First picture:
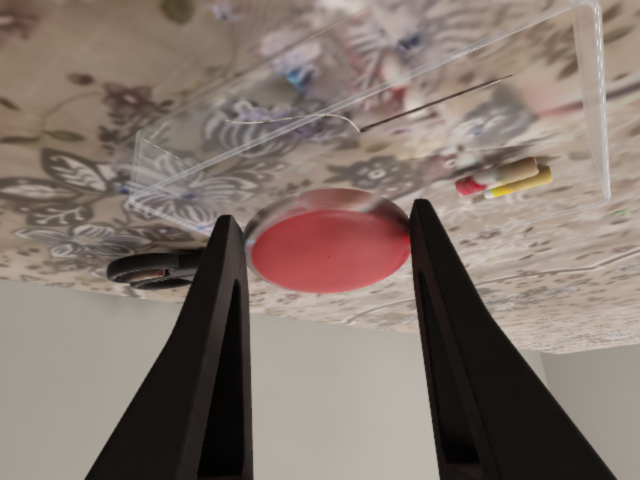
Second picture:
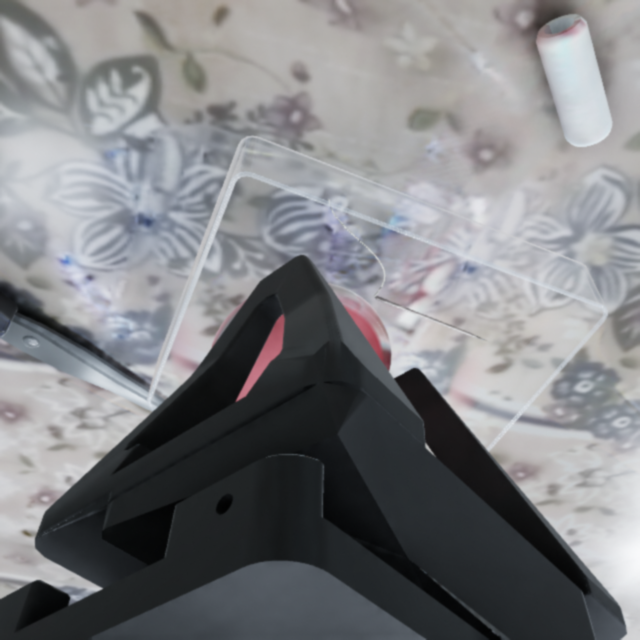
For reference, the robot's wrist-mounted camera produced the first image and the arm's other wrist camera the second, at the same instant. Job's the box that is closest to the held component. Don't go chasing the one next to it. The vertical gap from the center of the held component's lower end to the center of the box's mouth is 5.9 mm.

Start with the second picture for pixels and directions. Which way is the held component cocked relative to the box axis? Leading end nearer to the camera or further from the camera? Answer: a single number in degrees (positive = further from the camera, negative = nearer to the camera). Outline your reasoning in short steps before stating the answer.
If it were straight, the held component would be seen about 43° from end-on
It's seen about 36° from end-on
Its back end leans 43 - 36 = 7° nearer to the camera, so its leading end points further from the camera
So: 7
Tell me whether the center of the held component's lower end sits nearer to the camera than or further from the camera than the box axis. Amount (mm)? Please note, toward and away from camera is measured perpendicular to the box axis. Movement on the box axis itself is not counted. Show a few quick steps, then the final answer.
The second picture: leading end at [300, 357], box at [364, 362]
The first picture: leading end at [327, 239], box at [385, 201]
Let g be the gap along the axis, d the offset away from the second picture's camera, and s the offset to the right in the second picture
s ≈ -17.4 mm
In the second picture it looks -2.2 mm out along the axis: 0.68 g + 0.73 d + 0.05 s = -2.2
In the first picture it looks -17.5 mm across the axis (right is positive): 0.71 d + 0.71 s = -17.5
Solving: g = 5.8 mm, d = -7.2 mm
So: Nearer, 7.2 mm
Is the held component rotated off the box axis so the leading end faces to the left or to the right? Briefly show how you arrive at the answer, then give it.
Leading end at [300, 357]
10 mm back along its center line: [305, 380]
If it were straight, that would be at [299, 384]
The difference has a component of 6.5 px to the right
At about 3.93 px/mm, that's 6.5 / 3.93 = 1.7 mm
Its back end leans asin(1.7 / 10) = 10° that way, so its leading end points to the left
So: Left
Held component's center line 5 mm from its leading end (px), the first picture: [328, 254]
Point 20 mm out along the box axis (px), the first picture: [394, 273]
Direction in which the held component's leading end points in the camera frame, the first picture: [-0.06, -0.83, 0.55]
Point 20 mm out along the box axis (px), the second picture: [367, 415]
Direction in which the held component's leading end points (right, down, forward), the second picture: [-0.16, -0.53, 0.83]
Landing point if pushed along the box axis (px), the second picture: [300, 342]
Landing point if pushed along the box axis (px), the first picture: [325, 220]
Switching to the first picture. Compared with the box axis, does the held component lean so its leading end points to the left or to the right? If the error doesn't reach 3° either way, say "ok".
ok
